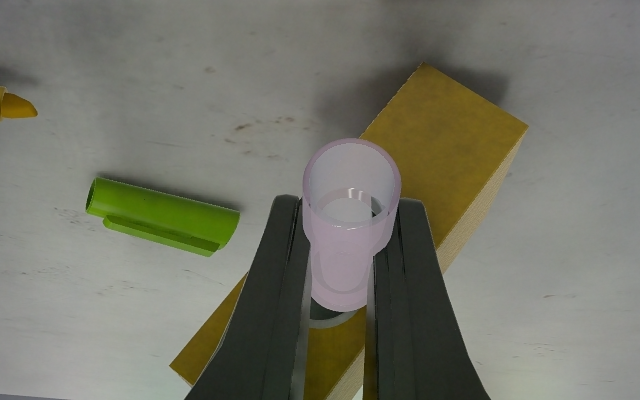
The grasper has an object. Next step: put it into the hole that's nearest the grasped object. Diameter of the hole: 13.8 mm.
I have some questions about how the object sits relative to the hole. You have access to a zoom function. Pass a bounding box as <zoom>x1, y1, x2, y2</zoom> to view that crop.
<zoom>230, 110, 510, 390</zoom>
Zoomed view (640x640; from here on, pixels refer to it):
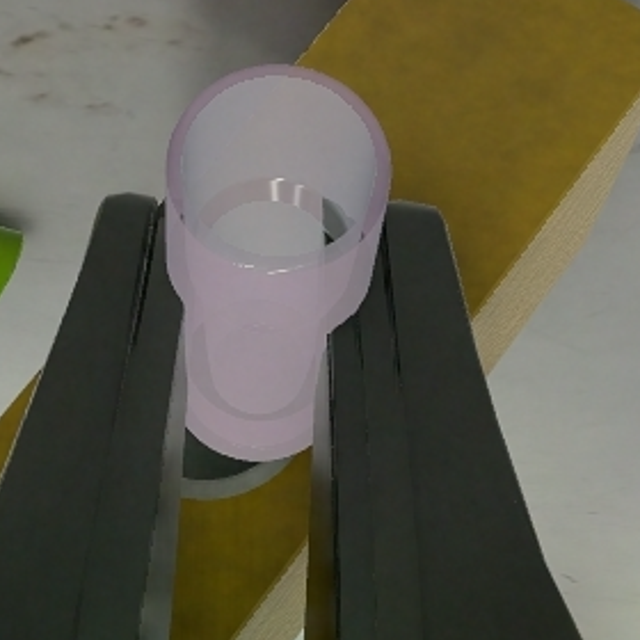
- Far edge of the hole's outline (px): [204, 305]
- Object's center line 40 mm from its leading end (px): [279, 164]
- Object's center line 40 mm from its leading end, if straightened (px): [263, 133]
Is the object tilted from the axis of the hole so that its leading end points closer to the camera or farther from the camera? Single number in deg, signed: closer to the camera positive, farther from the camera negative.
-3
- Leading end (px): [257, 373]
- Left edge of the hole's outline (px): [114, 392]
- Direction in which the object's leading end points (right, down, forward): [0.00, 0.36, 0.93]
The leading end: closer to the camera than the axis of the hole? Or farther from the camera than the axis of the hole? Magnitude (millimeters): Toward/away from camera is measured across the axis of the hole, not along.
0 mm
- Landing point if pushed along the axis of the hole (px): [257, 395]
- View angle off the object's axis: 16°
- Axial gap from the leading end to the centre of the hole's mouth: 5 mm
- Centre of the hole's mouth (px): [205, 390]
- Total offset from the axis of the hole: 4 mm
